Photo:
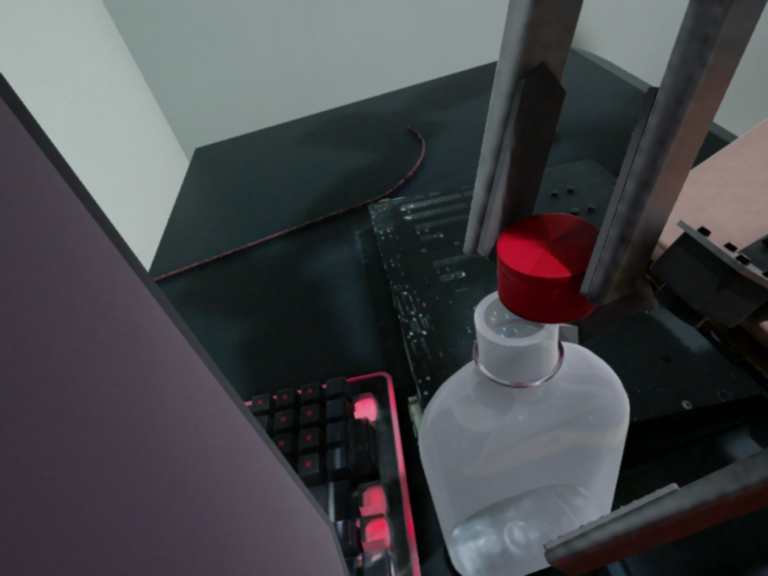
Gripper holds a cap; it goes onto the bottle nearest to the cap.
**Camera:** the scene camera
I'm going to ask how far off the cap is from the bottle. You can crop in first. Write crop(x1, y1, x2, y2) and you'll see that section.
crop(430, 170, 680, 420)
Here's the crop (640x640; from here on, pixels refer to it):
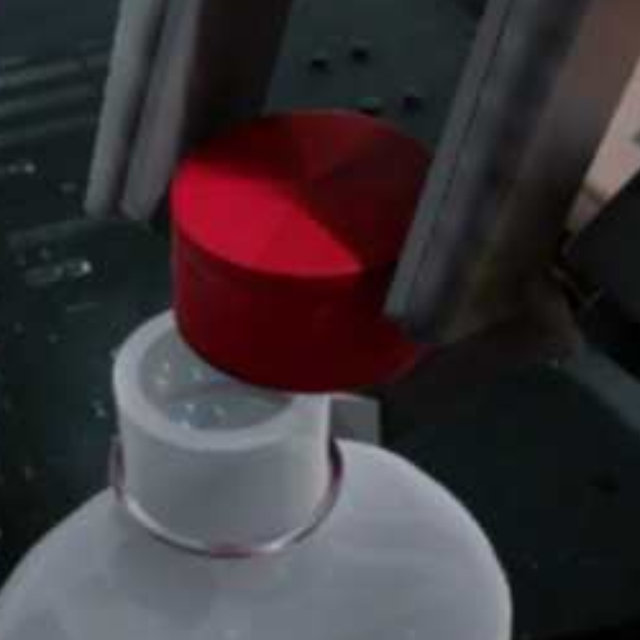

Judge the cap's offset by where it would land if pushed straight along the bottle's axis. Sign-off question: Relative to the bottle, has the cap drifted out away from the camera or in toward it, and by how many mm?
Out away from the camera, 9 mm

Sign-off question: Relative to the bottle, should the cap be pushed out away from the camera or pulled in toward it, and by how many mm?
In toward the camera, 9 mm

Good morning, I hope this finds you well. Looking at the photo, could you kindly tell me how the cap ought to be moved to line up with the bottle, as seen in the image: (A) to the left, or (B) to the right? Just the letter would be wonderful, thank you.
A
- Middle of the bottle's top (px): (218, 371)
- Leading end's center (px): (302, 300)
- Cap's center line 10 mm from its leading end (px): (305, 237)
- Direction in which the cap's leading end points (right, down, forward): [0.21, 0.73, 0.66]
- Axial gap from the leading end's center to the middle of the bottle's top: 3 mm
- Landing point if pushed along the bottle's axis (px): (302, 320)
